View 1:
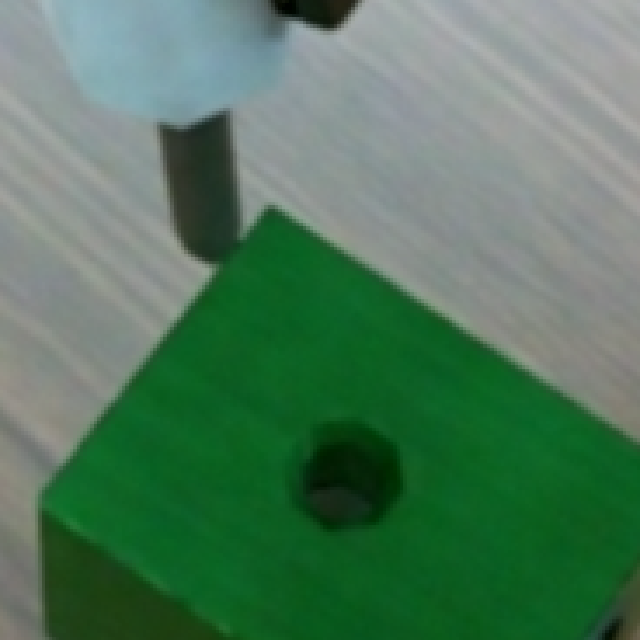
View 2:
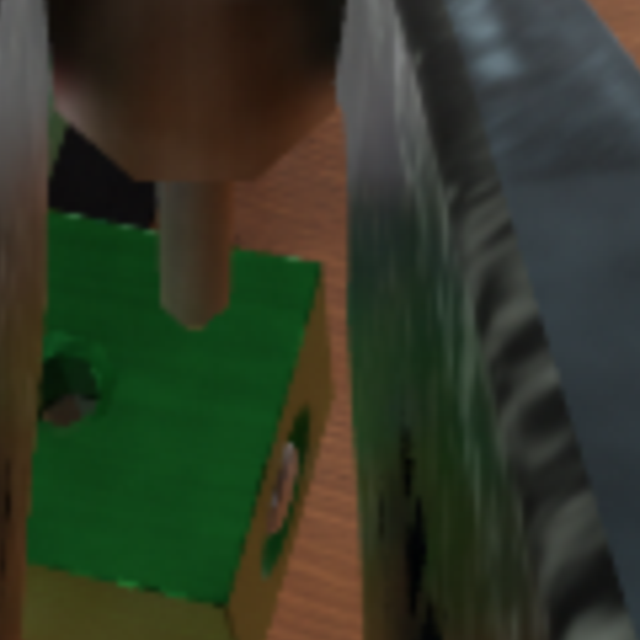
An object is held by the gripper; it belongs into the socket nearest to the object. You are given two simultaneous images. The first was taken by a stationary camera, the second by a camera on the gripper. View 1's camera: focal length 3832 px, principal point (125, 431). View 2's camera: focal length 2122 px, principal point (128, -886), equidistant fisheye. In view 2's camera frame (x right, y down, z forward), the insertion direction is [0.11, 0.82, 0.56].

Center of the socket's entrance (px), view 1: (343, 474)
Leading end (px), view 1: (213, 255)
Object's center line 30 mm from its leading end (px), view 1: (180, 29)
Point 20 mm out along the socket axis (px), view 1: (360, 358)
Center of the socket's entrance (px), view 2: (59, 383)
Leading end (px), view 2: (194, 319)
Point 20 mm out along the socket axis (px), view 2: (17, 272)
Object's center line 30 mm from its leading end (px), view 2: (195, 85)
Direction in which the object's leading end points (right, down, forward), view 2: [0.02, 0.84, 0.55]
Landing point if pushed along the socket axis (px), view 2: (217, 424)
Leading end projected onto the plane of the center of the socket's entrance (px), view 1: (206, 375)
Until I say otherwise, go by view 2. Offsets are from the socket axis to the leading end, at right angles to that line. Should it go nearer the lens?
No
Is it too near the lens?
Yes
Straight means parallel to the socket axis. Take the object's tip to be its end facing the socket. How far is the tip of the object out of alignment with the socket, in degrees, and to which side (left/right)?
5 degrees, left
